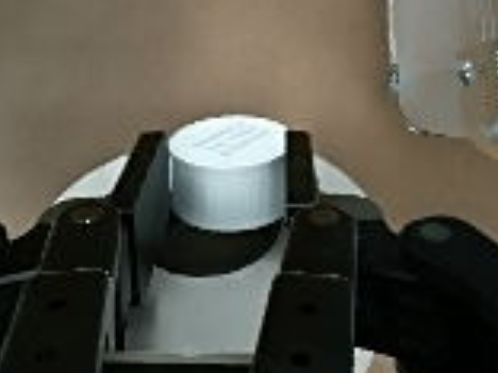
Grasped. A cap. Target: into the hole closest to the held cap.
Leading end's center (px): (233, 198)
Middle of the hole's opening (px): (208, 224)
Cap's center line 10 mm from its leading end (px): (232, 159)
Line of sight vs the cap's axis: 62°
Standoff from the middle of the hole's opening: 9.0 mm
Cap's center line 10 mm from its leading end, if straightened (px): (232, 162)
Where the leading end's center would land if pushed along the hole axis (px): (234, 229)

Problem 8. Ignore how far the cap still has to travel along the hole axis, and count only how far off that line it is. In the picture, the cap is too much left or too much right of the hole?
Too much right

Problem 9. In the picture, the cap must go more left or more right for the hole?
More left

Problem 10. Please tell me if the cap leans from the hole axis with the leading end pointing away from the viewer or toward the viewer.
Toward

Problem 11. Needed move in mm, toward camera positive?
-2.3 mm

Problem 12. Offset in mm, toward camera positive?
2.3 mm
